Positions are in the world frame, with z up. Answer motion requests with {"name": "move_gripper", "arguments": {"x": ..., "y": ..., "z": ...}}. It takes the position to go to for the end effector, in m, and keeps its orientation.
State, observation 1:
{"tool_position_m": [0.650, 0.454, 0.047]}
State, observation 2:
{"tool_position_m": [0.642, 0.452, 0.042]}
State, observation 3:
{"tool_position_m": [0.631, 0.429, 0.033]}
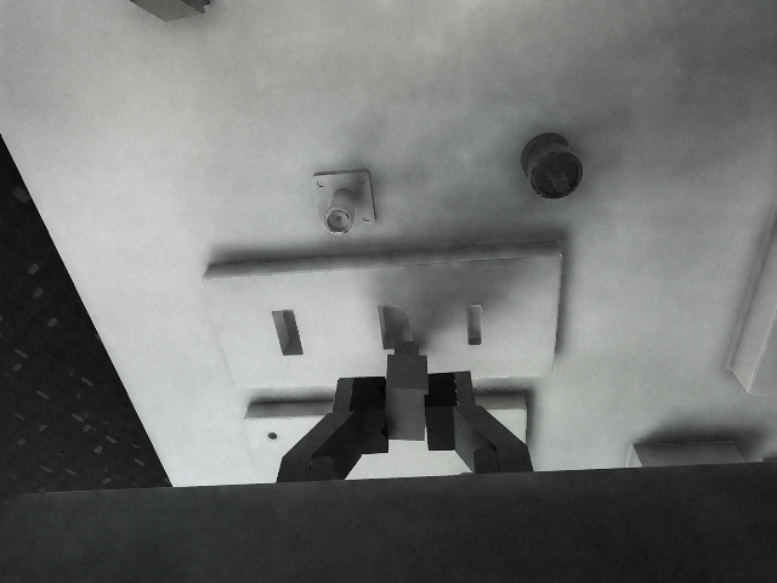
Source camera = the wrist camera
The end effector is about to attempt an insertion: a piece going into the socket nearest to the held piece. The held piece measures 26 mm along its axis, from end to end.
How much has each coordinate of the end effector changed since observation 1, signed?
[-0.019, -0.025, -0.014]
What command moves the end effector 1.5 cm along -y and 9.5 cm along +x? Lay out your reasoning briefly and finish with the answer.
Now at [0.631, 0.429, 0.033]
Move by [0.095, -0.015, 0.000]
x: 0.631 + 0.095 = 0.726
y: 0.429 - 0.015 = 0.414
z: 0.033 + 0.000 = 0.033
Answer: {"name": "move_gripper", "arguments": {"x": 0.726, "y": 0.414, "z": 0.033}}
